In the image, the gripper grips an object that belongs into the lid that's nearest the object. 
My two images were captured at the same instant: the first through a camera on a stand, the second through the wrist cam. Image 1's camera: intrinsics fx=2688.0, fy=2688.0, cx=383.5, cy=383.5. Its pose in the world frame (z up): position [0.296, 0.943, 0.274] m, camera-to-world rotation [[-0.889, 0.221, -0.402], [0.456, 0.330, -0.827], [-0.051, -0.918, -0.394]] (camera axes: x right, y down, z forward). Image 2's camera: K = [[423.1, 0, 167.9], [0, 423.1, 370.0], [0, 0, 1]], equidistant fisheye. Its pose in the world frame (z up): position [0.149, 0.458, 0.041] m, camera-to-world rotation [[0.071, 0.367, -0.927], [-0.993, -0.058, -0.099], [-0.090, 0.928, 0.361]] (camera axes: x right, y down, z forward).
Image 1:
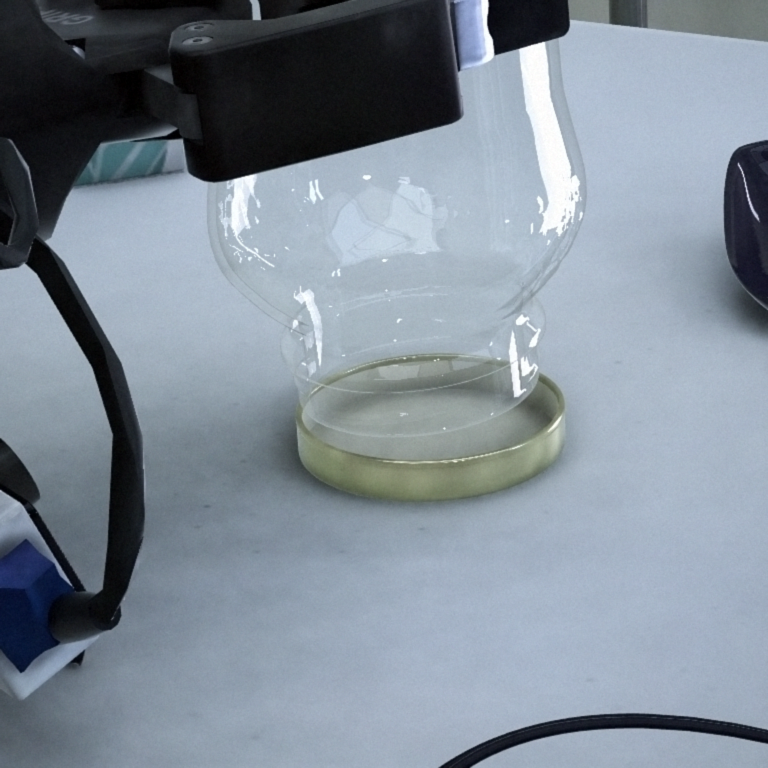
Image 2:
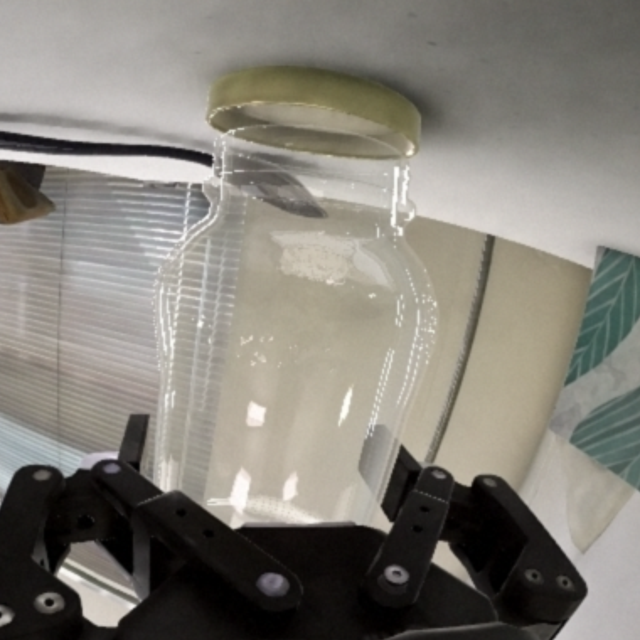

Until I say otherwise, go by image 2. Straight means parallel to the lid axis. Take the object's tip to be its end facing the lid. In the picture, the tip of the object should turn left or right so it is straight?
right

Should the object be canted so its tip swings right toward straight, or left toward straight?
Right

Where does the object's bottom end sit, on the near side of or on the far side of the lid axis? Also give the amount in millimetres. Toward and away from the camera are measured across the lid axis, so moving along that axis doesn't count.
Near side, 3.1 mm

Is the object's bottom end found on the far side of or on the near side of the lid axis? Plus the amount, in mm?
Near side, 3.1 mm

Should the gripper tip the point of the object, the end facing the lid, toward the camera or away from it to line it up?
Toward the camera

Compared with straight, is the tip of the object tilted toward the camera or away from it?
The tip is tilted 3° away from the camera.
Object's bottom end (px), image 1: x=419, y=387
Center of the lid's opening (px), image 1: x=429, y=405
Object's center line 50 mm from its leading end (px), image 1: x=395, y=194
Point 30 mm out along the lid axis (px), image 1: x=424, y=291
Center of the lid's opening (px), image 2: x=312, y=135
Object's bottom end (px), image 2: x=312, y=151
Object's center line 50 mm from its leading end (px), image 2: x=297, y=313
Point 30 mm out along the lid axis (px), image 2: x=302, y=228
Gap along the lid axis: 5.9 mm
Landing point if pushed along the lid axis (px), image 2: x=314, y=133
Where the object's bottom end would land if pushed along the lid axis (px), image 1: x=420, y=409
